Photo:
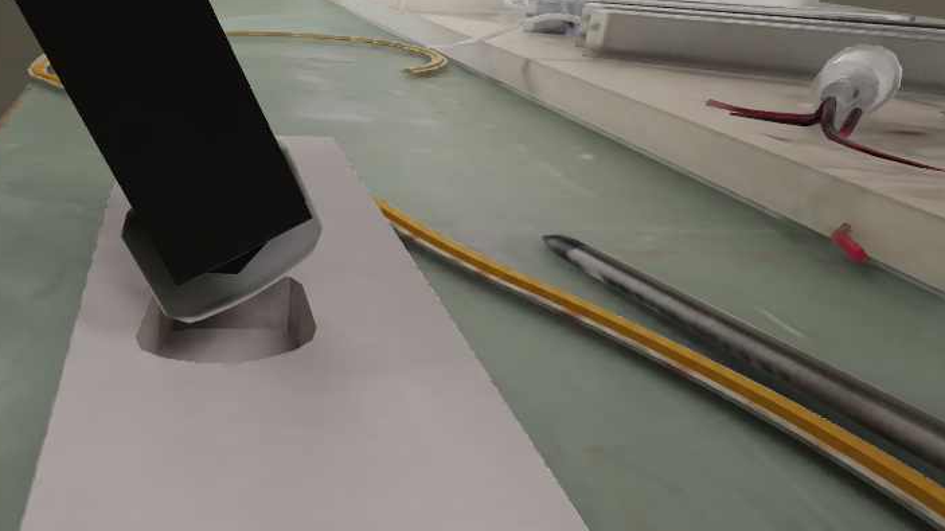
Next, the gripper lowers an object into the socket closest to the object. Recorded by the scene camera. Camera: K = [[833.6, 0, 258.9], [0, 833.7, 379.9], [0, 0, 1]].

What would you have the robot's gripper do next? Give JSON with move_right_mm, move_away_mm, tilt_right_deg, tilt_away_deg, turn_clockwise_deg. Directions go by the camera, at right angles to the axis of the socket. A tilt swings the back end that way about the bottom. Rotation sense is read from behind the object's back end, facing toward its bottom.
{"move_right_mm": -2.9, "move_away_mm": 2.1, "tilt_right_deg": 29, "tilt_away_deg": -9, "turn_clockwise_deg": 0}

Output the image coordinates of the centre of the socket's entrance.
(226, 313)

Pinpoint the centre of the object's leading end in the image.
(249, 275)

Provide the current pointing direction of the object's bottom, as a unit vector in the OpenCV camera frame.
[0.46, 0.83, 0.31]

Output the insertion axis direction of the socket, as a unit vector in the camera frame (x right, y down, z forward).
[-0.04, 0.87, 0.49]

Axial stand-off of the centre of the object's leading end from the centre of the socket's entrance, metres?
0.0064 m

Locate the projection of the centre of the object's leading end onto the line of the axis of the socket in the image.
(226, 268)

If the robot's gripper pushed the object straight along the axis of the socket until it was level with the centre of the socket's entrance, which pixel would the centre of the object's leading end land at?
(247, 320)
